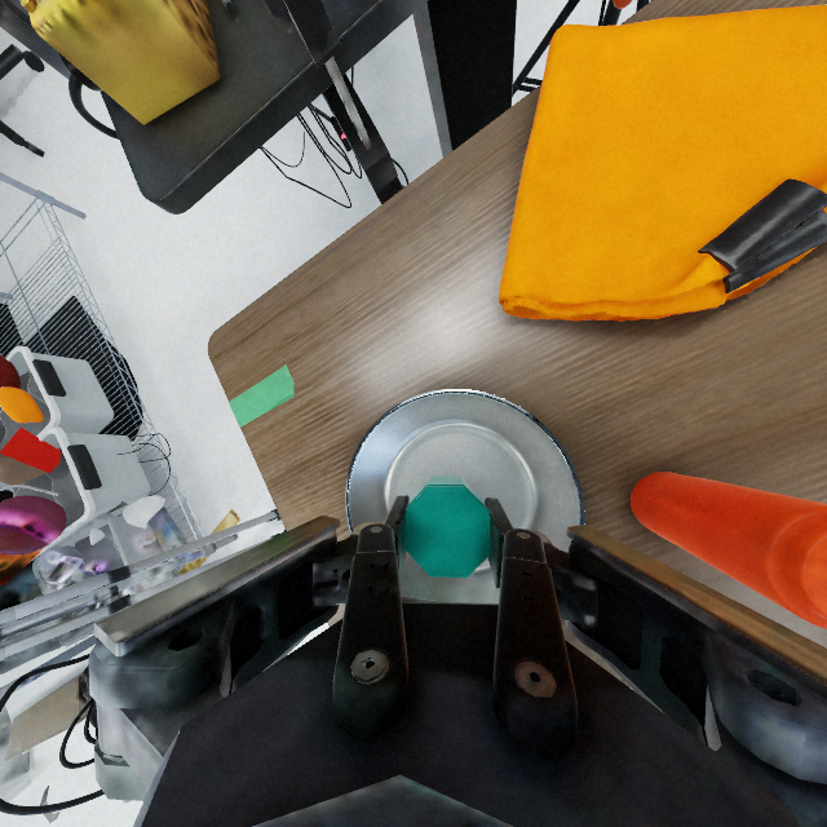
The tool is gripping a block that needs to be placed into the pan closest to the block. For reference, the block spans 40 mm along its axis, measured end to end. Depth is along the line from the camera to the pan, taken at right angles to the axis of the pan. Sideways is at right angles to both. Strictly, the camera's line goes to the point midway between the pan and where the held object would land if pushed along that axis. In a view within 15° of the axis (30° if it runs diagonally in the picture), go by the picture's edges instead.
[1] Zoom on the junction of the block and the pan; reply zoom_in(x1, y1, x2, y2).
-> zoom_in(320, 260, 810, 750)
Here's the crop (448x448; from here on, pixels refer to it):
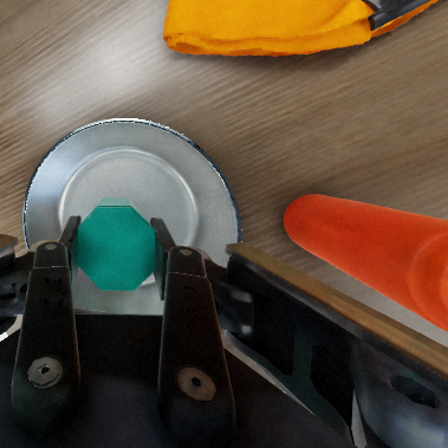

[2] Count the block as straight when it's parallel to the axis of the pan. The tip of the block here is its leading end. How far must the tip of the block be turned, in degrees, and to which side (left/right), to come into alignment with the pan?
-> 5 degrees, right

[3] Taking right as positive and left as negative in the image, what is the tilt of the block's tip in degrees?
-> -5°

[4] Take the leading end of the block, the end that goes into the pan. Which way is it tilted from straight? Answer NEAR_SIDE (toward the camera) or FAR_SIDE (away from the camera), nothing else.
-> FAR_SIDE

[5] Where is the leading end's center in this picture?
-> (115, 229)

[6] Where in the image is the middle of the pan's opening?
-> (121, 226)

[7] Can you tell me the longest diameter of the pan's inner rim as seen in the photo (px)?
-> 217 px

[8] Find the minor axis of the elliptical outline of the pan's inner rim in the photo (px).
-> 200 px

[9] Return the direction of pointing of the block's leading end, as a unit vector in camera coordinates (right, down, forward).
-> [0.10, 0.10, 0.99]

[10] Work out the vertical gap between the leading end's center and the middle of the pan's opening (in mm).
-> 9 mm

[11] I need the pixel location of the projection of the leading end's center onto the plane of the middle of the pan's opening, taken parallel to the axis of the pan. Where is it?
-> (117, 224)
